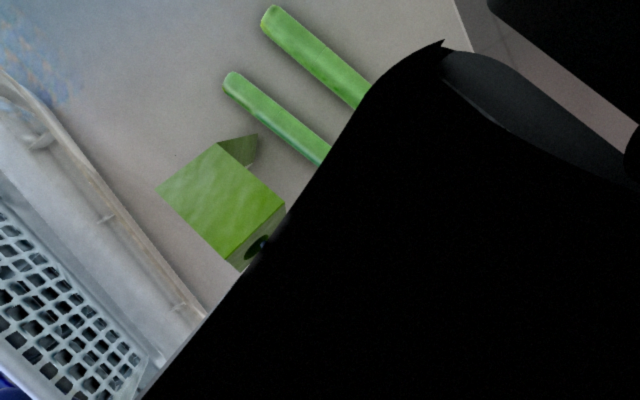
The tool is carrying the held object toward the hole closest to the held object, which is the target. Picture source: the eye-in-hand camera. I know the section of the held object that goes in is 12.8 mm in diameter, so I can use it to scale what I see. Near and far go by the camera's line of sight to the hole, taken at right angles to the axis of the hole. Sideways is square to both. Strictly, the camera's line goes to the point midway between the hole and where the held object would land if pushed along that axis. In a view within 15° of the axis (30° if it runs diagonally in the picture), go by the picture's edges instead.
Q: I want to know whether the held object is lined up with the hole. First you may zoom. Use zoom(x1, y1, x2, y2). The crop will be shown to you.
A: zoom(200, 180, 300, 280)
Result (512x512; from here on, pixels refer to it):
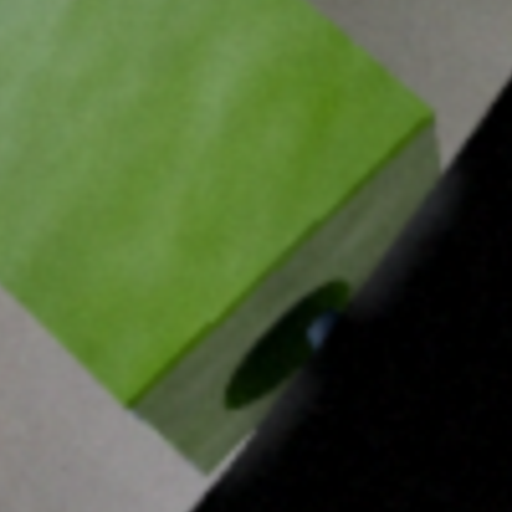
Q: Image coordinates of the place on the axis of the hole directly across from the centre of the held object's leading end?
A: x=313, y=367
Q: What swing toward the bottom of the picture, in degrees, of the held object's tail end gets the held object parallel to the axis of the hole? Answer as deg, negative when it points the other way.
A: 1.0
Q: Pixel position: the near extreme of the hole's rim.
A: x=268, y=327
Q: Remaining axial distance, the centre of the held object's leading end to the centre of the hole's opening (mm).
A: 3.0 mm
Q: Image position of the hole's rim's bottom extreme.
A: x=226, y=409
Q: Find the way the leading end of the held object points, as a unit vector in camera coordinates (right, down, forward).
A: [-0.76, -0.61, 0.23]
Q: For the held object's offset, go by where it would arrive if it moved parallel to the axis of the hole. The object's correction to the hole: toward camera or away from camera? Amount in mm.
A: Away from camera, 7.6 mm.
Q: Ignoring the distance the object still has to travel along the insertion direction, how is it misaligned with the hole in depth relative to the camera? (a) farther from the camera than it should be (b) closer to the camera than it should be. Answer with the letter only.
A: b
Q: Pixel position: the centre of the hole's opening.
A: x=288, y=344
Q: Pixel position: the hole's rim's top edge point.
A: x=349, y=281
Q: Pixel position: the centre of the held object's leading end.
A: x=321, y=322
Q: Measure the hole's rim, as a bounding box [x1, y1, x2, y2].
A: [222, 279, 351, 409]
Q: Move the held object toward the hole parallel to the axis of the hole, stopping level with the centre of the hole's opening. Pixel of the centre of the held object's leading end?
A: x=296, y=298
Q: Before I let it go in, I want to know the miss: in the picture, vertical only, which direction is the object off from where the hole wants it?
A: Up
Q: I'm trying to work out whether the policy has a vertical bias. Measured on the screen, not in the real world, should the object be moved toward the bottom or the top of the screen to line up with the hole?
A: Bottom
